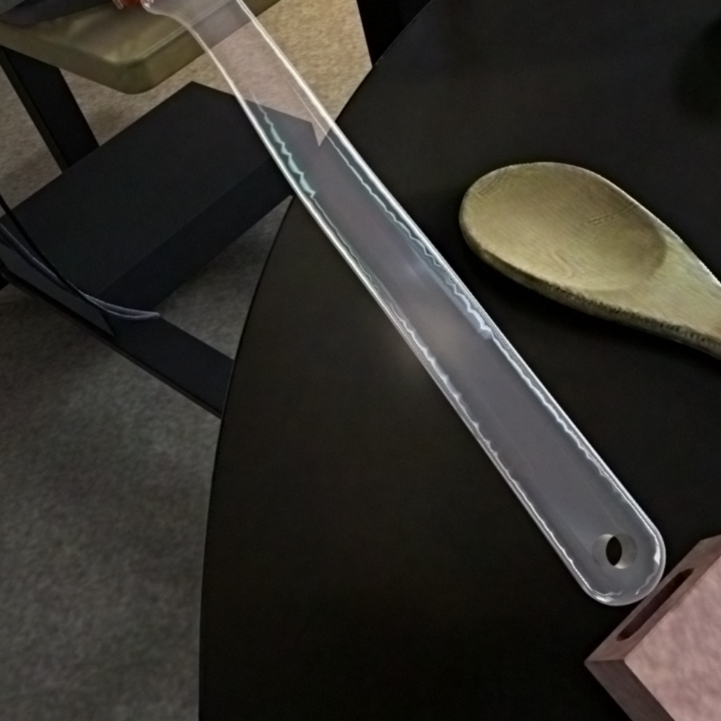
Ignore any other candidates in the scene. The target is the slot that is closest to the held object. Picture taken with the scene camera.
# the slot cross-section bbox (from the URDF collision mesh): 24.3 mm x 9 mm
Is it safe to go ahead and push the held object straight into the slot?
No. Tilt the held object's tail end 3° left and 8° away from the camera, pivoting on its leading end. Roll it 3° counterclockwise, as seen from its tail end. Then slide it straight in.
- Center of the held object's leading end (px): (646, 593)
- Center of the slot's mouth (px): (654, 604)
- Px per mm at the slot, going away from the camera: 1.1
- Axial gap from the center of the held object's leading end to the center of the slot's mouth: 3 mm
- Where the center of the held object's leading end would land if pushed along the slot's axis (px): (655, 603)
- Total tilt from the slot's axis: 9°
